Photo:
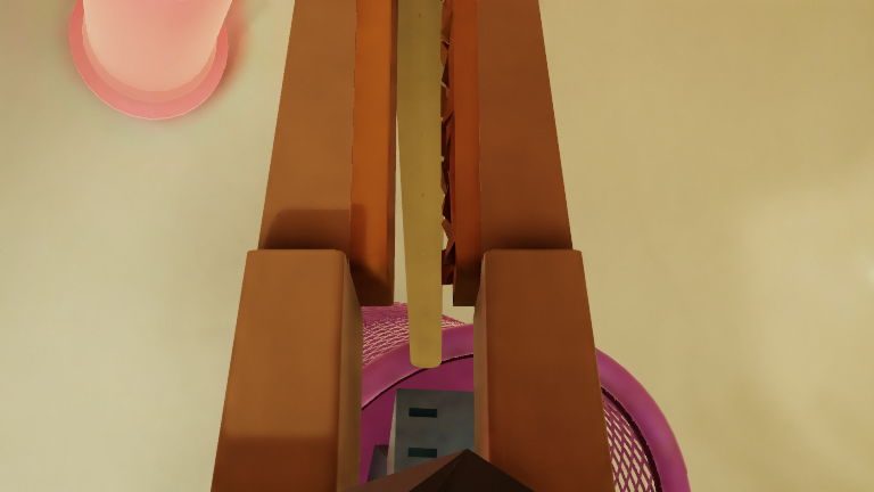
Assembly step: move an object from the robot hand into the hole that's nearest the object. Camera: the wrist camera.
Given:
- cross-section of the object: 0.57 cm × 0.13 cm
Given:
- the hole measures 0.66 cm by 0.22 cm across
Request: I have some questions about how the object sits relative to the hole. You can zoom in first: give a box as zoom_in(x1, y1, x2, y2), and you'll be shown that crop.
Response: zoom_in(310, 272, 530, 492)
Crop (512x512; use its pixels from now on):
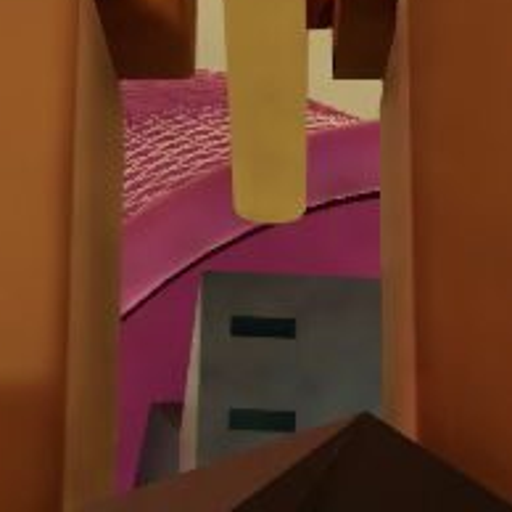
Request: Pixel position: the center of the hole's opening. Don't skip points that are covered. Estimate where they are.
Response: (262, 420)
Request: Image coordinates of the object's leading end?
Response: (270, 216)
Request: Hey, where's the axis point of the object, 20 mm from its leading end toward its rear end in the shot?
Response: (268, 104)
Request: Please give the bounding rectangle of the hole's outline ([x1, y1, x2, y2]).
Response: [228, 408, 295, 432]
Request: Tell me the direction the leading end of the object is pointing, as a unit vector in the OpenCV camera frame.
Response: [0.00, 0.52, 0.86]
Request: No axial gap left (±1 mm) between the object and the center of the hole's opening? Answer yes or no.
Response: No
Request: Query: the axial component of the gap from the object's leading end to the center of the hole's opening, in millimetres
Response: 42.4
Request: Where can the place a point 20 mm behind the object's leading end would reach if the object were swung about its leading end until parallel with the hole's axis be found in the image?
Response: (293, 90)
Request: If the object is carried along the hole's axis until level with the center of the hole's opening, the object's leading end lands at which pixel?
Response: (234, 415)
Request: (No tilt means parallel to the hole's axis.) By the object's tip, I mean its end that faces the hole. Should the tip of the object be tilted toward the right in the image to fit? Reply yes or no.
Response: no
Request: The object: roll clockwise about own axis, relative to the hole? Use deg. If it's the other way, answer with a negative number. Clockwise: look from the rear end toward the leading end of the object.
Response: 1
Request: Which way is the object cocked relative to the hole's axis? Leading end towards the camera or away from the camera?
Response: Away
